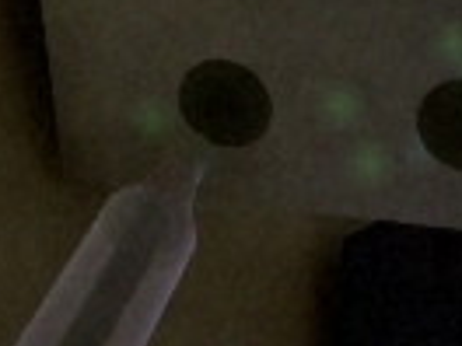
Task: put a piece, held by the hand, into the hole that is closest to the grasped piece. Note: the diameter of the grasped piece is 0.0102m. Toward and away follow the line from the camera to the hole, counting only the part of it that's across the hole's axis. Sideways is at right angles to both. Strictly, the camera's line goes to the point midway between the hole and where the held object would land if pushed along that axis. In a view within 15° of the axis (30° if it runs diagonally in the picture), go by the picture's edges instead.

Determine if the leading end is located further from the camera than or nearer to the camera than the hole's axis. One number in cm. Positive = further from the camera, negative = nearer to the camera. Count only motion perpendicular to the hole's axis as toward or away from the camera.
-0.05
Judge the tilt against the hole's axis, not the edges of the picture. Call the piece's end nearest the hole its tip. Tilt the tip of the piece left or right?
Right
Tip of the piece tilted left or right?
Left
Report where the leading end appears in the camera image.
(192, 151)
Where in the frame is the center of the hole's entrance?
(224, 104)
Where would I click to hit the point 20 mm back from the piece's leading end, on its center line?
(136, 249)
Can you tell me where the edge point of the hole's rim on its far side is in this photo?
(201, 137)
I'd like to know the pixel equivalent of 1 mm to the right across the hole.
8.1
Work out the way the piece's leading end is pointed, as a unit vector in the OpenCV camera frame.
[0.31, -0.40, 0.86]
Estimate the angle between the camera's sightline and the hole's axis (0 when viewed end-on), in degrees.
32.7
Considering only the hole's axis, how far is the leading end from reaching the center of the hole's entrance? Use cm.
1.29 cm
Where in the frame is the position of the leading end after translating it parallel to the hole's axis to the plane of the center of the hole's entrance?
(226, 101)
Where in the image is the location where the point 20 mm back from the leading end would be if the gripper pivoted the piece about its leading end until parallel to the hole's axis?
(127, 245)
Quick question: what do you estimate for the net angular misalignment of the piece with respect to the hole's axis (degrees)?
3.0
